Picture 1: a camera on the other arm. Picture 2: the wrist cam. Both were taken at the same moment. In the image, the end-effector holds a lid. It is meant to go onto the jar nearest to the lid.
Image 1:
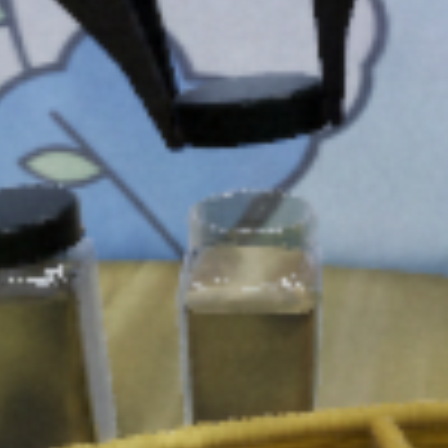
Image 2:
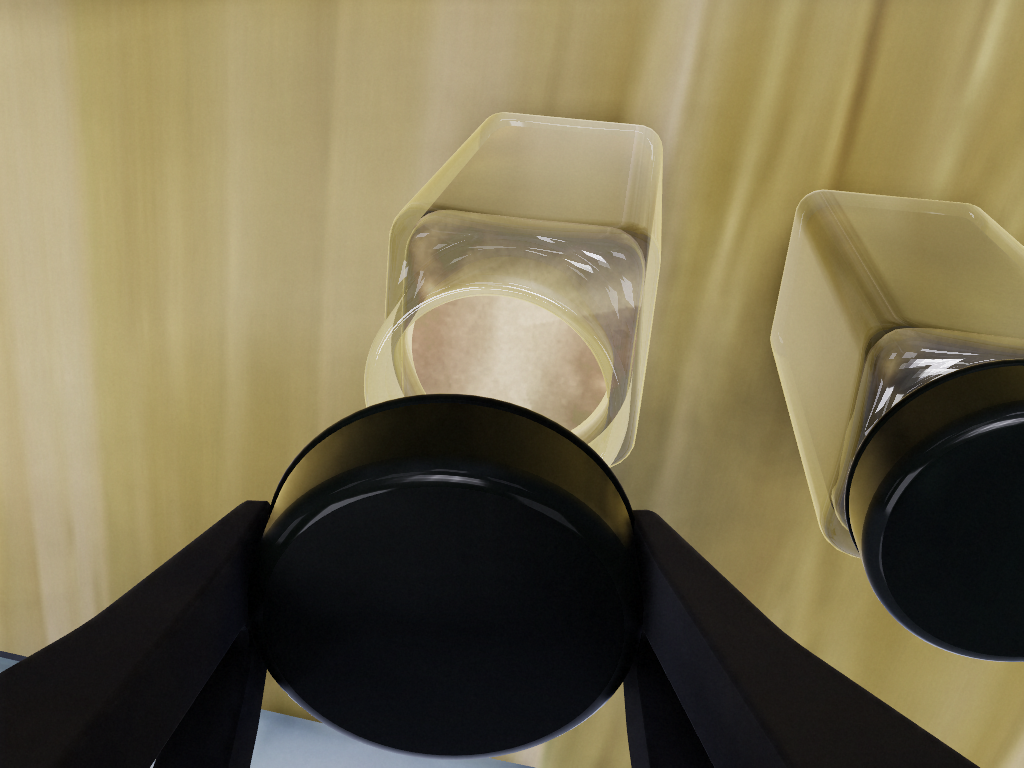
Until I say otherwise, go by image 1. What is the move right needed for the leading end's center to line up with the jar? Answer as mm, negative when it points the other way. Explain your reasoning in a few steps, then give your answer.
Leading end at [254, 128], jar at [251, 209]
Gap along the axis ≈ 24.8 mm
Pushed straight on, it lands at [255, 201]
Its miss has a component of 3.8 px right
Scale that way ≈ 3.45 px/mm
Offset = 3.8 / 3.45 = 1.1 mm
Answer: -1.1

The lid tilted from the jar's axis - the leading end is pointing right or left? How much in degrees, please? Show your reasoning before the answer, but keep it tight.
Leading end at [254, 128]
10 mm back along its center line: [249, 97]
If it were straight, that would be at [253, 97]
The difference has a component of 4.4 px left
At about 3.63 px/mm, that's 4.4 / 3.63 = 1.2 mm
Its tail end leans asin(1.2 / 10) = 7° that way, so its leading end points right
Answer: 7° right

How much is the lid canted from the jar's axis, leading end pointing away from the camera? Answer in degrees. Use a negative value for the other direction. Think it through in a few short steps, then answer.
If it were straight, the lid would be seen about 73° from end-on
It's seen about 76° from end-on
Its tail end leans 76 - 73 = 3° farther from the camera, so its leading end points closer to the camera
Answer: -3

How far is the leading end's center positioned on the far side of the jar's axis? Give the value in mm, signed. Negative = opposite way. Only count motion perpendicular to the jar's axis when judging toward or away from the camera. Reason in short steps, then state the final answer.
Image 1: leading end at [254, 128], jar at [251, 209]
Image 2: leading end at [453, 550], jar at [494, 405]
Let g be the gap along the axis, d the offset away from image 1's camera, and s the offset to the right in image 1
s ≈ 1.1 mm
In image 1 it looks 25.5 mm out along the axis: 0.93 g + 0.37 d = 25.5
In image 2 it looks 17.8 mm out along the axis: 0.48 g + 0.83 d + 0.27 s = 17.8
Solving: g = 24.7 mm, d = 6.8 mm
Answer: 6.8
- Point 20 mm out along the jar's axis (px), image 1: [250, 149]
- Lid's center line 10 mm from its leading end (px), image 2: [446, 609]
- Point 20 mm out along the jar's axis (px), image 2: [468, 481]
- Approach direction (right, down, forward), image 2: [0.14, -0.43, 0.89]
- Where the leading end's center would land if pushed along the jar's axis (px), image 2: [487, 447]

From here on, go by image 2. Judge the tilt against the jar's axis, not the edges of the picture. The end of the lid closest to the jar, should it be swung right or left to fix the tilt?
It should be swung right.

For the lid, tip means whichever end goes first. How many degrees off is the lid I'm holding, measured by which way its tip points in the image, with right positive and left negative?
-8°
